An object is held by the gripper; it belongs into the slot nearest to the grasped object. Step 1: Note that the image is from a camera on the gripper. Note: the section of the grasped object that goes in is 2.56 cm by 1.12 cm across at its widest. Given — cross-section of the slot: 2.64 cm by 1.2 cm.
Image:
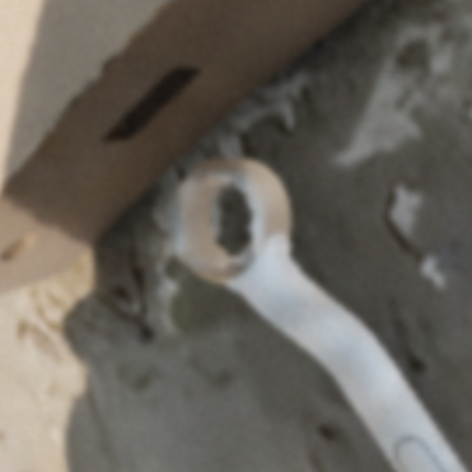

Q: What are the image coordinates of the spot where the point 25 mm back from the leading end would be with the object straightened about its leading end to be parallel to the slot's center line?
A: (261, 267)
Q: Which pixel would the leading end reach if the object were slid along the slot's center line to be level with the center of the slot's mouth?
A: (155, 98)
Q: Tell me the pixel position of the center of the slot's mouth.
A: (150, 105)
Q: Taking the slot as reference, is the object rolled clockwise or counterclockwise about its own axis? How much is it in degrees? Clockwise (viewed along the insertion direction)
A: 2 degrees counterclockwise
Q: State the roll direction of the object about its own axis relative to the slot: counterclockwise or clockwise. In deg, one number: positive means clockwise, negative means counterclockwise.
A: -2
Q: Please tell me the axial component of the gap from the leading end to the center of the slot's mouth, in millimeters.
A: 20.9
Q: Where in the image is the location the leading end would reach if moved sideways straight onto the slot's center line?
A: (196, 179)
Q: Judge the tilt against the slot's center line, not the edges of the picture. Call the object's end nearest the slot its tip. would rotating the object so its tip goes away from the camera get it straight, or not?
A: no
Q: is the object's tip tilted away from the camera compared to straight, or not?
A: yes
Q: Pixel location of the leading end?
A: (201, 172)
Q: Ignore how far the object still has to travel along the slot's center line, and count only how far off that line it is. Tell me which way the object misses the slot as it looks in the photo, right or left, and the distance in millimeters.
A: Right, 1.7 millimeters
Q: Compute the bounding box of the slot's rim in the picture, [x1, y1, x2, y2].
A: [99, 67, 204, 142]
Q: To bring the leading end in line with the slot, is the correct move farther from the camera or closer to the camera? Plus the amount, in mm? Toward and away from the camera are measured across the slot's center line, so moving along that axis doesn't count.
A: Unclear from this view: somewhere between 4.0 mm closer and 5.0 mm farther. A closer look or another angle would help.
